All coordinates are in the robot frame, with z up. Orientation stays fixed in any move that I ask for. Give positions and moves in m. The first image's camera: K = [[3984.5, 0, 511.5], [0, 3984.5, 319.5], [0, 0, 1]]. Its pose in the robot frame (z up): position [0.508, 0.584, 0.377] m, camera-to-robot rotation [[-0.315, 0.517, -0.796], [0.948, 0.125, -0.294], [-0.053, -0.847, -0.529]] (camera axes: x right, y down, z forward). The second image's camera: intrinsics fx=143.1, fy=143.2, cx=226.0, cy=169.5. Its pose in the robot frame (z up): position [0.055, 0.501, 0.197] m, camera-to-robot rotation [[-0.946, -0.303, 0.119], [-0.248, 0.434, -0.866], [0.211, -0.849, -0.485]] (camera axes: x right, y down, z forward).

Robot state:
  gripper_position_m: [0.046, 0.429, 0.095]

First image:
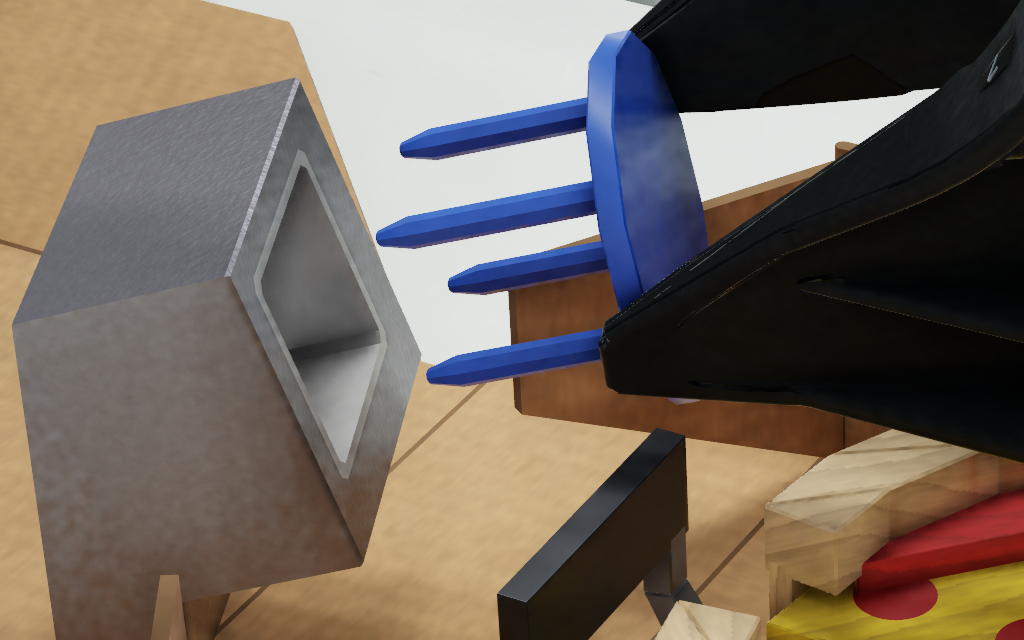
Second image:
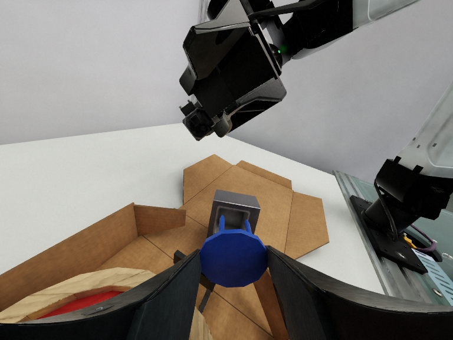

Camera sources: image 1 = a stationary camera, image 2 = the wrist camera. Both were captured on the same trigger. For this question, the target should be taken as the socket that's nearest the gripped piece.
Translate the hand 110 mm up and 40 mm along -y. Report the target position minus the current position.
[0.000, -0.040, 0.110]
